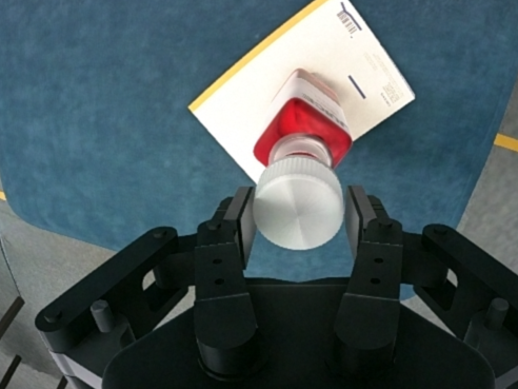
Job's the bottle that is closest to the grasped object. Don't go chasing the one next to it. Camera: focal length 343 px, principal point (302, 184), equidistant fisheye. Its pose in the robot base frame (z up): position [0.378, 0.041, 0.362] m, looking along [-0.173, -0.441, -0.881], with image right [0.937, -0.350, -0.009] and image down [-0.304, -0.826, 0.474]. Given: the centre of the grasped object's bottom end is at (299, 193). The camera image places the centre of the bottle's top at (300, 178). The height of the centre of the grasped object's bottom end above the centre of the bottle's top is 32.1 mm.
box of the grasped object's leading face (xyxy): [256, 154, 341, 227]
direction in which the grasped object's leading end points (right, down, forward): [0.01, -0.50, 0.87]
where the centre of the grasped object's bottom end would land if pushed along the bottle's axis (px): (300, 164)
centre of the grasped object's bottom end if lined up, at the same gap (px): (299, 208)
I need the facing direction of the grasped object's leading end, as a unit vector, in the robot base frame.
[0.01, 0.03, -1.00]
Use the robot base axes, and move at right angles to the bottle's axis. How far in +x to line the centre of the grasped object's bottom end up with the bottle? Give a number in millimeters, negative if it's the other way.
-2.9
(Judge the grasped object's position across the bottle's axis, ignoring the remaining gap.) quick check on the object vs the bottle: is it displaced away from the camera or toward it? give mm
toward the camera, 8.6 mm
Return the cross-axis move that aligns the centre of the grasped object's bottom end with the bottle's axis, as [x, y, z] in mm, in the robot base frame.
[-2.9, -8.1, 0.0]
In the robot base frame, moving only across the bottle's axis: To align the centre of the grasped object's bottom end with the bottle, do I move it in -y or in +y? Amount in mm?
8.1 mm -y
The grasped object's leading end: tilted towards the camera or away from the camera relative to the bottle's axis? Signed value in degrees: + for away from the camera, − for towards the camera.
-2
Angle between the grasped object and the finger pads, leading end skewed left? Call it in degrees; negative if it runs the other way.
0
